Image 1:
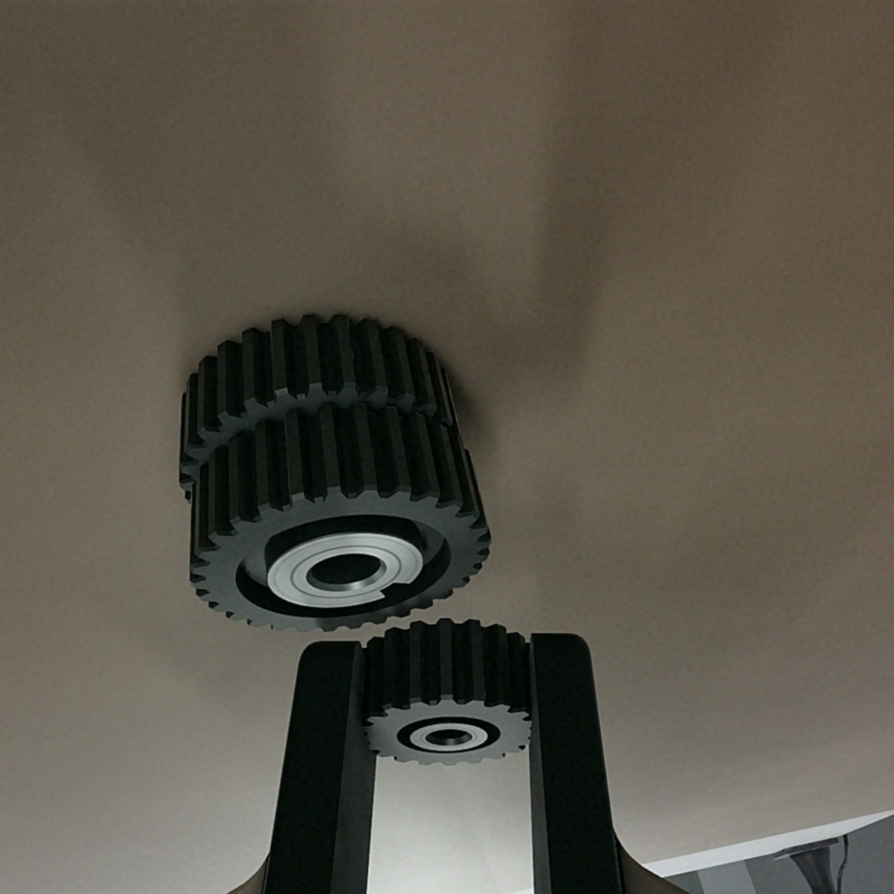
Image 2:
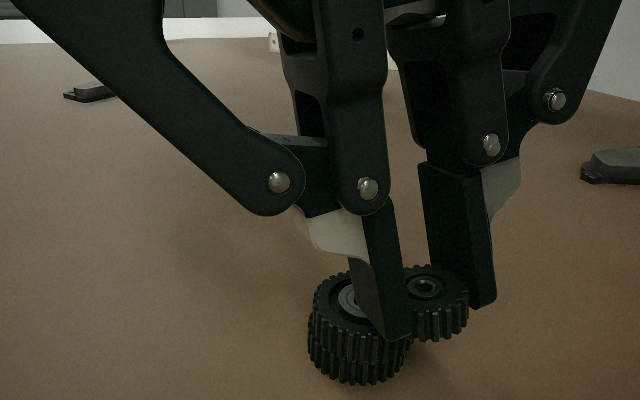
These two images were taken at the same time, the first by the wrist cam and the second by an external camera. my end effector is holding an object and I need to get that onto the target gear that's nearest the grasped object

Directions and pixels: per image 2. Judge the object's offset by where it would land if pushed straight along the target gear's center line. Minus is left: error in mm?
17.7 mm

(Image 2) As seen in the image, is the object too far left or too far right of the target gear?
Too far right

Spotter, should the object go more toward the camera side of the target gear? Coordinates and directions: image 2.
No

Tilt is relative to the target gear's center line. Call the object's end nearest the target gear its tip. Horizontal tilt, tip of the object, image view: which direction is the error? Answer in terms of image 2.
Right

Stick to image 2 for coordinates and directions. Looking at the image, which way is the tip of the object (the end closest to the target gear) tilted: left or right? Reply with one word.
right

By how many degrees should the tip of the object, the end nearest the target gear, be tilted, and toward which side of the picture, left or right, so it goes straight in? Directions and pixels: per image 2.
9.9° to the left
